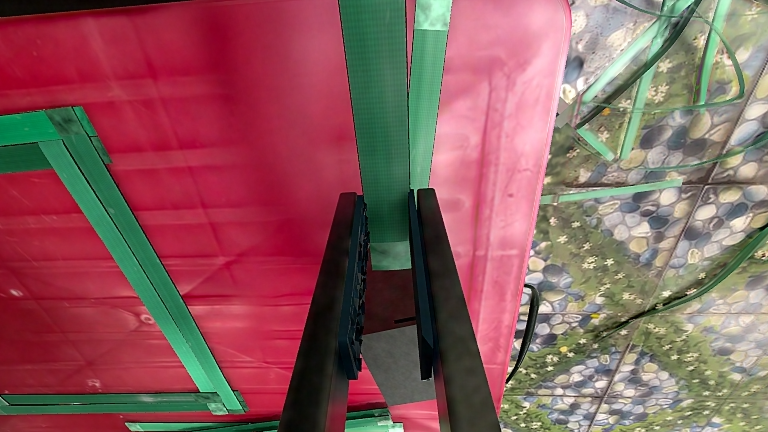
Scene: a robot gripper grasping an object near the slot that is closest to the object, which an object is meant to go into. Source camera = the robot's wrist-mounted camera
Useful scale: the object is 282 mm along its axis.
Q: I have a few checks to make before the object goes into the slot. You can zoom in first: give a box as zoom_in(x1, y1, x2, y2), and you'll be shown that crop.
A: zoom_in(270, 160, 510, 400)
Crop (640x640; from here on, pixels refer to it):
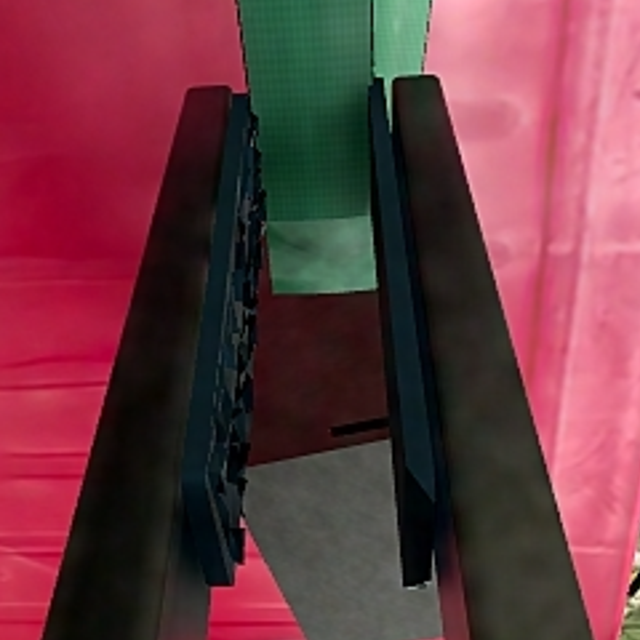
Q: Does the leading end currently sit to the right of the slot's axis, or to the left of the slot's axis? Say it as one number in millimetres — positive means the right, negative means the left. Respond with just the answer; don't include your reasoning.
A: -0.2
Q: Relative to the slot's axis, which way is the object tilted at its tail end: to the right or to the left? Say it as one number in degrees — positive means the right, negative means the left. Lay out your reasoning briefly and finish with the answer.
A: Leading end at [325, 290]
30 mm back along its center line: [312, 118]
If it were straight, that would be at [257, 113]
The difference has a component of 49.0 px to the right
At about 7.79 px/mm, that's 49.0 / 7.79 = 6.3 mm
Its tail end leans asin(6.3 / 30) = 12° that way, so its leading end points to the left
Final answer: 12
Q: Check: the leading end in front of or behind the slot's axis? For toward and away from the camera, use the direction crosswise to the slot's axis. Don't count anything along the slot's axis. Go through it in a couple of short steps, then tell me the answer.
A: Leading end at [325, 290], slot at [378, 423]
Gap along the axis ≈ 25.6 mm
Pushed straight in, it lands at [373, 412]
Its miss has a component of 12.3 px away from the viewer
Scale that way ≈ 4.67 px/mm
Offset = 12.3 / 4.67 = 2.6 mm
Final answer: Behind
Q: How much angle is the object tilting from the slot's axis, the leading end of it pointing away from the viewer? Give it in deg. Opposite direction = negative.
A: 10
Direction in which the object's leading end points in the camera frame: [0.07, 0.82, 0.57]
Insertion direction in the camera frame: [0.31, 0.85, 0.43]
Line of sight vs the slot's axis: 45°
